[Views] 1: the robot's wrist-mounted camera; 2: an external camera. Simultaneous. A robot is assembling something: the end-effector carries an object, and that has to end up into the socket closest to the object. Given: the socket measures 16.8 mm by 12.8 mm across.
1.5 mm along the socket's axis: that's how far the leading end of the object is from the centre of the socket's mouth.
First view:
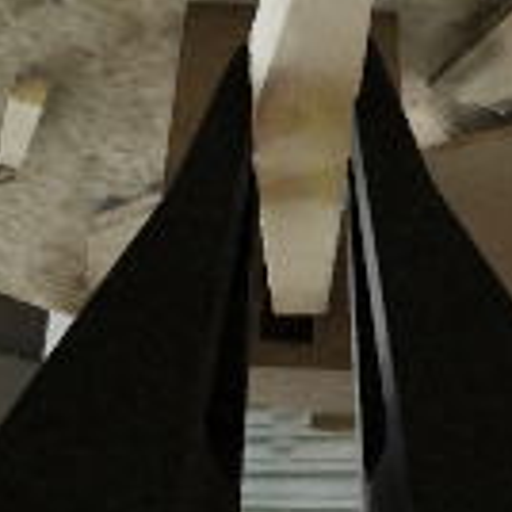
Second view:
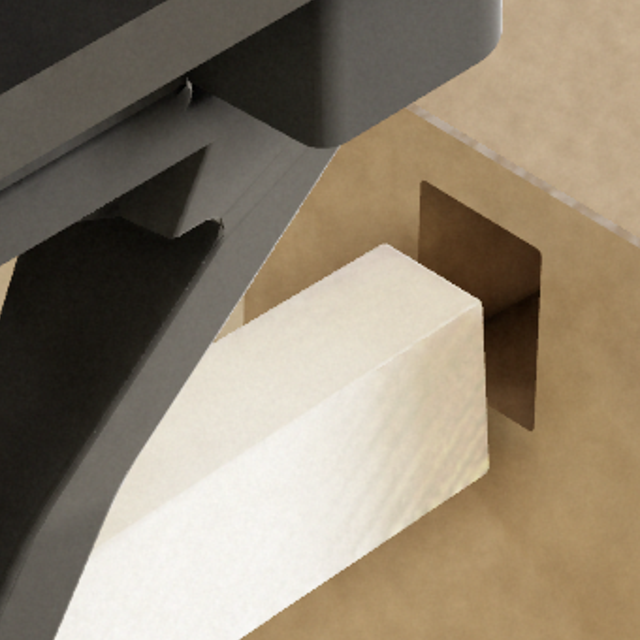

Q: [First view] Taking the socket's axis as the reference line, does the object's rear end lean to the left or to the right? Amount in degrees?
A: 0.9° left

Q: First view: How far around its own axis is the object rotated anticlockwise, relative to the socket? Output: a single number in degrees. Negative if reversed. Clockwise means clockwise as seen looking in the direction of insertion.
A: 2.9

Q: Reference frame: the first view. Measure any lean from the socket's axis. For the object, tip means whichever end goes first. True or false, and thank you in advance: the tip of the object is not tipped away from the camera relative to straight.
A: True

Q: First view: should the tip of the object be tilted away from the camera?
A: yes

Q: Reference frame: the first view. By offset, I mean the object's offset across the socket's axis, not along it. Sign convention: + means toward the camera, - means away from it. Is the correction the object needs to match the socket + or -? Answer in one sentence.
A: The correction is +.

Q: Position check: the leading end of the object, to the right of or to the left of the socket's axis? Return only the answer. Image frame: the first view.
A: Right

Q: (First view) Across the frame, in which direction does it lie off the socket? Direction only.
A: right
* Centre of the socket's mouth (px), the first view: (288, 304)
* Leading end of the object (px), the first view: (299, 280)
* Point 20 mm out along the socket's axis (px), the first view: (290, 271)
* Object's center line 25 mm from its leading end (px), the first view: (301, 231)
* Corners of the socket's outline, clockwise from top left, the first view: (260, 266), (319, 269), (317, 343), (256, 340)
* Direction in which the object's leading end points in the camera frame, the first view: [-0.07, 0.51, 0.86]
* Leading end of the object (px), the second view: (441, 354)
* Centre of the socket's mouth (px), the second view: (477, 306)
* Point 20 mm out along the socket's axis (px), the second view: (283, 413)
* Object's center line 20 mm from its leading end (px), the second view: (250, 471)
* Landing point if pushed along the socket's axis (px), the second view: (455, 346)
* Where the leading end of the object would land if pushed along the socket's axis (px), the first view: (298, 283)
